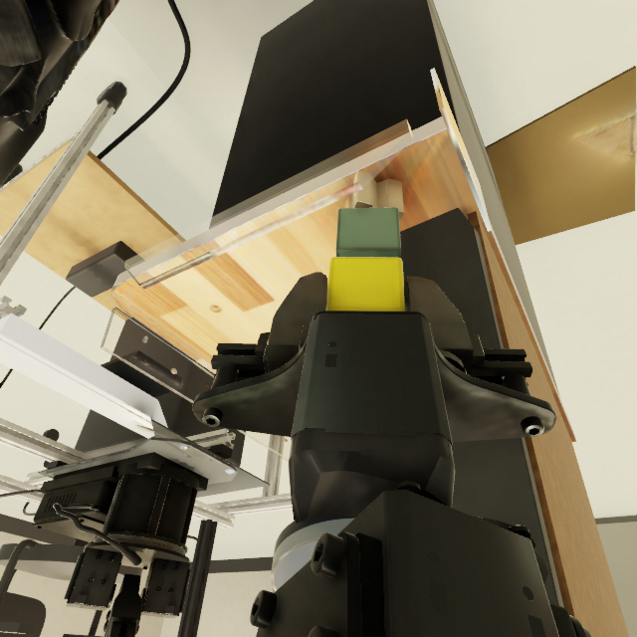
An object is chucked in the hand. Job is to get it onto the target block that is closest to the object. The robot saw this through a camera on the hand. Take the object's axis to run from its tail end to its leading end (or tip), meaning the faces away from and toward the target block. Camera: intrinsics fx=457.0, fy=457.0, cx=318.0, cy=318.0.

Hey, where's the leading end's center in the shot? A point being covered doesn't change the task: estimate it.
(364, 304)
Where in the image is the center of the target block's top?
(367, 272)
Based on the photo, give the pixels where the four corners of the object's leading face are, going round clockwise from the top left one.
(330, 254), (402, 255), (391, 343), (334, 342)
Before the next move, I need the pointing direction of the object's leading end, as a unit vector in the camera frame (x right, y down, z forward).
[0.07, -0.79, 0.62]
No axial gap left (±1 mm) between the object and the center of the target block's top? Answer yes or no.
No
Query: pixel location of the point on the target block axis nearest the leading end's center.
(368, 303)
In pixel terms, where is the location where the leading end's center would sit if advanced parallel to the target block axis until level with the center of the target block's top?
(364, 273)
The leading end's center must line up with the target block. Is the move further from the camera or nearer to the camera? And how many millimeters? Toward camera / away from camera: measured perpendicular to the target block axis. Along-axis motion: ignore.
0.8 mm nearer
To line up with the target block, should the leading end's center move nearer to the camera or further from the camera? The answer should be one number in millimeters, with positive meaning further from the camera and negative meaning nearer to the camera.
-0.8
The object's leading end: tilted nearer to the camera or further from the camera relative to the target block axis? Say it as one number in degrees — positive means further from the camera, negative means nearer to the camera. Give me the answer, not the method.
0
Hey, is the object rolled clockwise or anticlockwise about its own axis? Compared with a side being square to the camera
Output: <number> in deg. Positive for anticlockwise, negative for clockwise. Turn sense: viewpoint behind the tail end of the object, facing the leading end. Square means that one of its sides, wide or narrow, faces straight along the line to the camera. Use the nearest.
-1
